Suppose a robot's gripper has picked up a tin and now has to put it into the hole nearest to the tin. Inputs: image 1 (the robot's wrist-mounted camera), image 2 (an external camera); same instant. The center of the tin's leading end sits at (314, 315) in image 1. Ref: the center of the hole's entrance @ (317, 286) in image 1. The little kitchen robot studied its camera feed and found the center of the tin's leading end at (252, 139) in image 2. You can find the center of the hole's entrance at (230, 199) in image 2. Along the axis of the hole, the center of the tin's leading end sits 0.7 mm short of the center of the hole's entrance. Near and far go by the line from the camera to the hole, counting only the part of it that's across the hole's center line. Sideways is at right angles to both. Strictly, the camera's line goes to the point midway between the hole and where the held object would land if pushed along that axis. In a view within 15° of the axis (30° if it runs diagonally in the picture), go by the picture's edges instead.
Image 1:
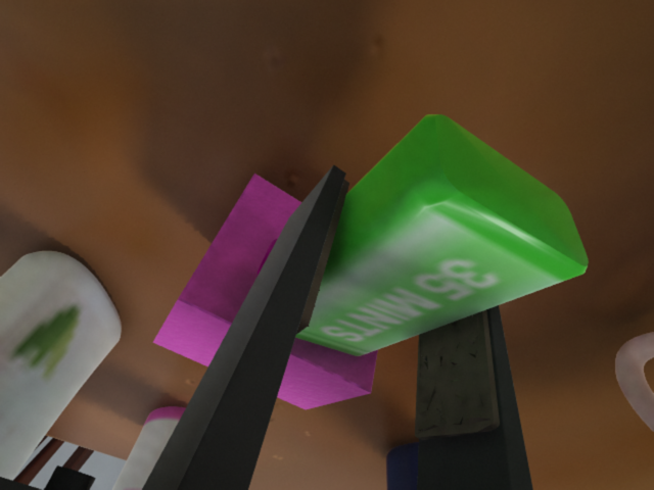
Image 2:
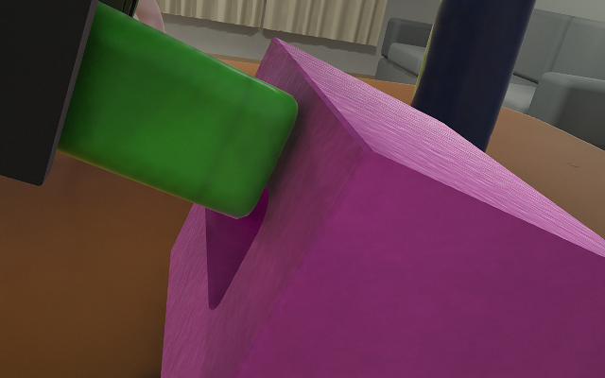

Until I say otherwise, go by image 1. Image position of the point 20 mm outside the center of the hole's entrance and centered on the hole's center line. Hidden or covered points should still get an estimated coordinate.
(344, 265)
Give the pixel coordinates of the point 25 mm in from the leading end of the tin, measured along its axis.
(351, 292)
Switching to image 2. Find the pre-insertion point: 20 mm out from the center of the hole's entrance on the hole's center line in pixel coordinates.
(133, 163)
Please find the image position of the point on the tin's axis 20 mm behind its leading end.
(156, 97)
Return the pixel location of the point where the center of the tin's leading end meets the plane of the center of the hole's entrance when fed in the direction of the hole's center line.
(256, 141)
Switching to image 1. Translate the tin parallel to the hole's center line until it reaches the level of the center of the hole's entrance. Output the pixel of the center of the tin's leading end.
(313, 315)
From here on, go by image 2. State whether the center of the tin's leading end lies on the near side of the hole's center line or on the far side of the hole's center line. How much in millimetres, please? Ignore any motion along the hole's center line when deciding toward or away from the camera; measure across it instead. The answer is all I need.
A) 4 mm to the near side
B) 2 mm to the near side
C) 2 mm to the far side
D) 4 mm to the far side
B
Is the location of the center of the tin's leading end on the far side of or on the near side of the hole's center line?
near side
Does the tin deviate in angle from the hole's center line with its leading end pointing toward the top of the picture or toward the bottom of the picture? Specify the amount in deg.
down, 0.7°
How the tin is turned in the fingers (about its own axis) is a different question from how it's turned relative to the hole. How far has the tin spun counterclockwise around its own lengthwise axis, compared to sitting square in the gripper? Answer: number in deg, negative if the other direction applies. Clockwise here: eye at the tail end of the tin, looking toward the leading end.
9.9
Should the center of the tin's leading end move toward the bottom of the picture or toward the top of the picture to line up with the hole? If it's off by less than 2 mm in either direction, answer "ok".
down
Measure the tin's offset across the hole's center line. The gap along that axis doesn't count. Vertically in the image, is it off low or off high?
High
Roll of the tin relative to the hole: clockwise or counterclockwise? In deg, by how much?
counterclockwise, 9.6°
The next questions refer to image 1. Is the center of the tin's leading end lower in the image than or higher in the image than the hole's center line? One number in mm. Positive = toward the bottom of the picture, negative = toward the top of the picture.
9
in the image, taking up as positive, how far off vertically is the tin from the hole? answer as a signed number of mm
-9 mm
